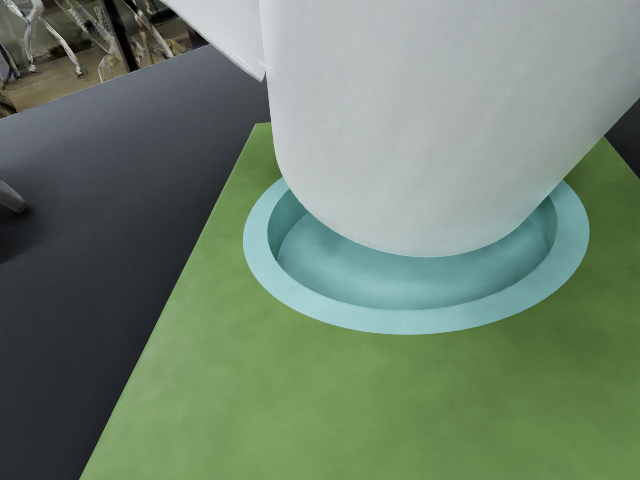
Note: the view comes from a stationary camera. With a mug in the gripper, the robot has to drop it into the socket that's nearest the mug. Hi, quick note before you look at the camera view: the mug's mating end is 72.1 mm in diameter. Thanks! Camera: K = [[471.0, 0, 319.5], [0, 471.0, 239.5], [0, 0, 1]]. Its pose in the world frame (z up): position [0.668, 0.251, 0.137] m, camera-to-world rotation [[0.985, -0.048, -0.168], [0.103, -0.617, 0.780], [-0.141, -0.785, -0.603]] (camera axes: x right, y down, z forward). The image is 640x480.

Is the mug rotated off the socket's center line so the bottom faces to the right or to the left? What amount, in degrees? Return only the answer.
left, 14°

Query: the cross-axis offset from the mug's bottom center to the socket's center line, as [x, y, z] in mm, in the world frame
[-1.4, -6.7, 0.0]

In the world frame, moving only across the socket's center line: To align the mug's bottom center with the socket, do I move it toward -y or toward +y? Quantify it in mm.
-y, 7 mm

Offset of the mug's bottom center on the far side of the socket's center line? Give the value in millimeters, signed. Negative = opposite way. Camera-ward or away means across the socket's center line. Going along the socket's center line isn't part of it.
7

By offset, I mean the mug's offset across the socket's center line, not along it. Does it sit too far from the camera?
Yes.

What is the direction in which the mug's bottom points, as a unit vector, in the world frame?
[-0.23, 0.34, -0.91]

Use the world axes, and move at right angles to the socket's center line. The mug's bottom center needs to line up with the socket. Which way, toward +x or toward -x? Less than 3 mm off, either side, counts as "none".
none

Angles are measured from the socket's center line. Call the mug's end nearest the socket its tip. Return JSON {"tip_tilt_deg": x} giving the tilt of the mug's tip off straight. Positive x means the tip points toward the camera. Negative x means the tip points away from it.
{"tip_tilt_deg": -20}

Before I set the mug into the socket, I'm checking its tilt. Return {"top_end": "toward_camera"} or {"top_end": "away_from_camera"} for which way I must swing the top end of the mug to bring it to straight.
{"top_end": "away_from_camera"}
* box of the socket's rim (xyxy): [267, 147, 557, 310]
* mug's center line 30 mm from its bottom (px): (436,53)
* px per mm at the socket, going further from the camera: 2.0
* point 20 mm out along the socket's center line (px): (401,145)
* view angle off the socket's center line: 55°
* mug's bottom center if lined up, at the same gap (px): (401,161)
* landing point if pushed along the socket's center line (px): (407,197)
